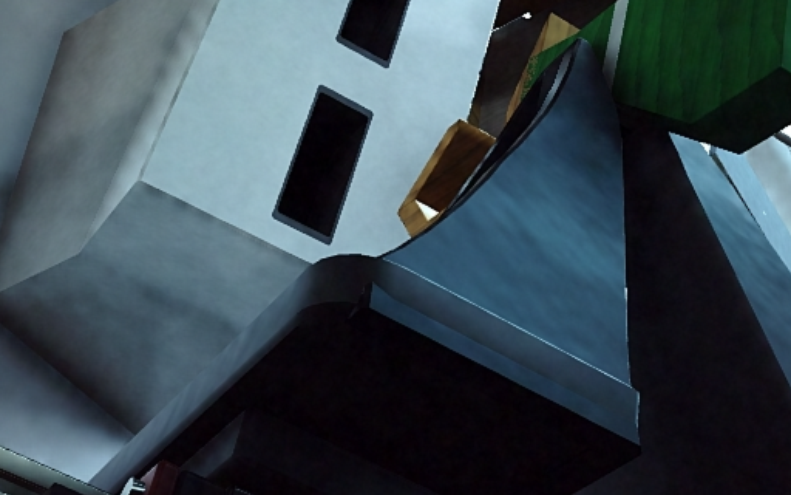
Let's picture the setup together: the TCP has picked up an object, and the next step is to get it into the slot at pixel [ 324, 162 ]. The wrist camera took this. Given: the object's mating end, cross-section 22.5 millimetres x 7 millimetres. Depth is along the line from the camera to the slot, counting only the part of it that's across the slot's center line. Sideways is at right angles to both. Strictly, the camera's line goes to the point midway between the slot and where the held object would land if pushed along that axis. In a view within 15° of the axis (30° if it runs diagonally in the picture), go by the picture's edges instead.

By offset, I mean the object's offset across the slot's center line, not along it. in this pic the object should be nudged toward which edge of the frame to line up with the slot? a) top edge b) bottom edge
a
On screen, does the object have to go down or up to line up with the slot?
Up
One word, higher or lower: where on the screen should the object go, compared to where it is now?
higher
